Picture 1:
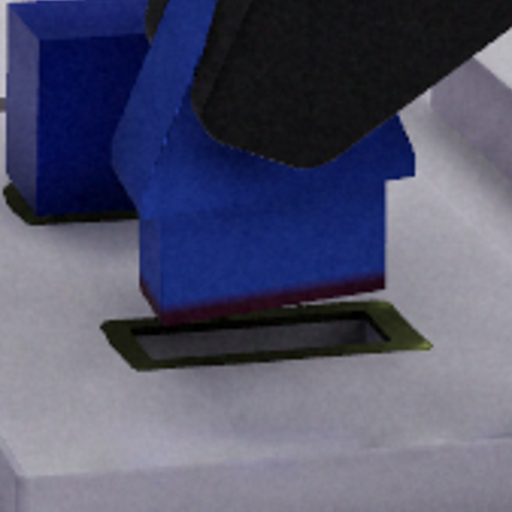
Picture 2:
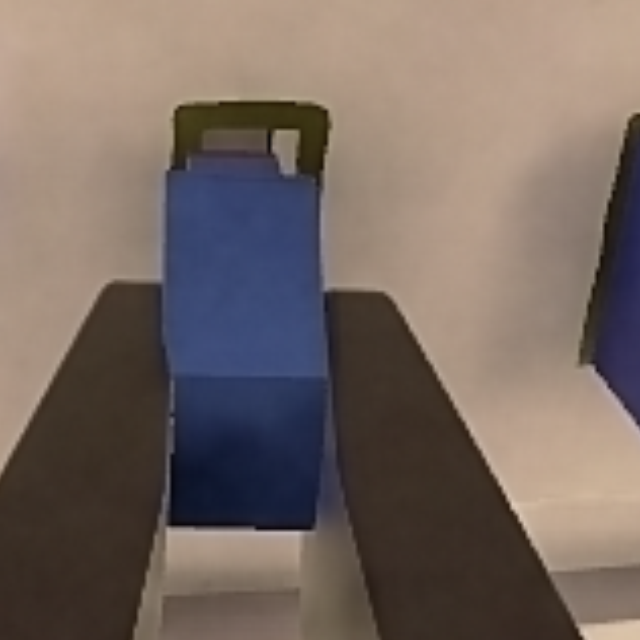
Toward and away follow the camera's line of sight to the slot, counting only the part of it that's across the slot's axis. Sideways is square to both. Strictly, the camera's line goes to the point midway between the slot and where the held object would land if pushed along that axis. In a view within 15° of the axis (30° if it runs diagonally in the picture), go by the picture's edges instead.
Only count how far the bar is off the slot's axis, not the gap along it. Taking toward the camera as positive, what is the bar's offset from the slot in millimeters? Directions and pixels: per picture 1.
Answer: 2 mm
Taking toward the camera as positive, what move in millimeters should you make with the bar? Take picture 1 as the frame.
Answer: -2 mm
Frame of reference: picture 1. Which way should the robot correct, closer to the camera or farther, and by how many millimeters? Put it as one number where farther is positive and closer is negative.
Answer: +2 mm
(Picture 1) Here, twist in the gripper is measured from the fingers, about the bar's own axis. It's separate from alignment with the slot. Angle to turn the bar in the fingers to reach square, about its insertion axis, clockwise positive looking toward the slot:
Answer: +1.6°
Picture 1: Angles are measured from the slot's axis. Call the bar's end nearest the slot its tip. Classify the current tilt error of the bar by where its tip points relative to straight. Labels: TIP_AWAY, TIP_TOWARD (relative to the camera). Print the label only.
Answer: TIP_AWAY
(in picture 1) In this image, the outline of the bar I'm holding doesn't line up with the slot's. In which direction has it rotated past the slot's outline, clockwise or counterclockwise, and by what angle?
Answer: Counterclockwise, 2.6°.
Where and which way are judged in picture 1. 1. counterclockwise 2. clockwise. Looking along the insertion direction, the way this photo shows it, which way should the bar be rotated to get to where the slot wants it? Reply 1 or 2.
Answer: 2
